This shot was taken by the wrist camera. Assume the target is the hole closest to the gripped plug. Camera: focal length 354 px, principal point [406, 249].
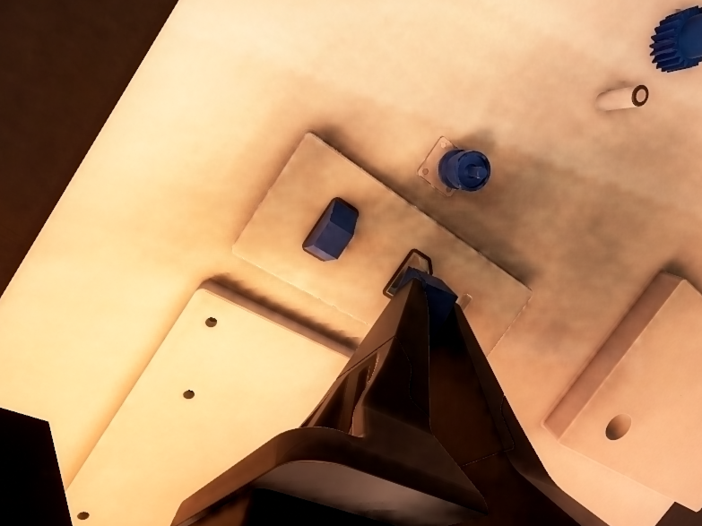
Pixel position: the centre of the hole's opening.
[410, 278]

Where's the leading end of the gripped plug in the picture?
[407, 288]

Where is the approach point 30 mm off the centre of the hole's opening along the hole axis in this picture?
[435, 310]

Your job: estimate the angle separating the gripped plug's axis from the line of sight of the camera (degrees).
27°

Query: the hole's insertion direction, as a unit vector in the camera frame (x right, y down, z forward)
[-0.26, -0.26, 0.93]

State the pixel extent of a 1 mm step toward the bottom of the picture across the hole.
2.3

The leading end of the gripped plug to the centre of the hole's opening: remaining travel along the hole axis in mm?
3.7 mm

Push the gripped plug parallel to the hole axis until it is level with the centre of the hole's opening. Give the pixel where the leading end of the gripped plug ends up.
[405, 285]

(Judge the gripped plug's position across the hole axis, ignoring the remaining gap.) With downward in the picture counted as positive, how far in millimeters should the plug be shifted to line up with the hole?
-2.5 mm

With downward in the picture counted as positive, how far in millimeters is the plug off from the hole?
+2.5 mm

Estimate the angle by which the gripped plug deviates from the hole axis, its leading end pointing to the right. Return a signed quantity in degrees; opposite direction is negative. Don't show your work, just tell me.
0

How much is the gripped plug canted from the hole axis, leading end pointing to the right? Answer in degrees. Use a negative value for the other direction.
0

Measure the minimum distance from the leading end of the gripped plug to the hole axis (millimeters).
3.4 mm
